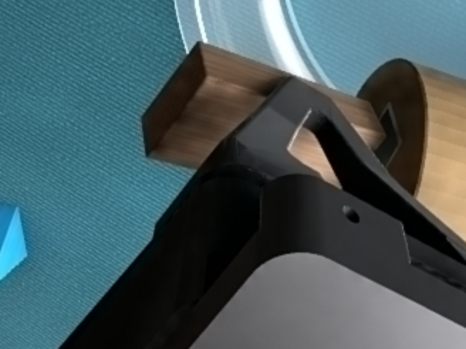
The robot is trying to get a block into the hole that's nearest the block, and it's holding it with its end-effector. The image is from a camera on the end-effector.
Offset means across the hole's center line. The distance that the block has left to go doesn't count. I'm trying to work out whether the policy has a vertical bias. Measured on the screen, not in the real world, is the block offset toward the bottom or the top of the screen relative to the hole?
Top
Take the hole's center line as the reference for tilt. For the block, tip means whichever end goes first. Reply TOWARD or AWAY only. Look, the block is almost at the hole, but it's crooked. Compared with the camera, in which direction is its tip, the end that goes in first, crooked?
AWAY
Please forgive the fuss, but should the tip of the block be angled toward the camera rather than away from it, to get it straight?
Yes
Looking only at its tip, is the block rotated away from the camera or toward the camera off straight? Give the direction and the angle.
Away from the camera, 17.9°
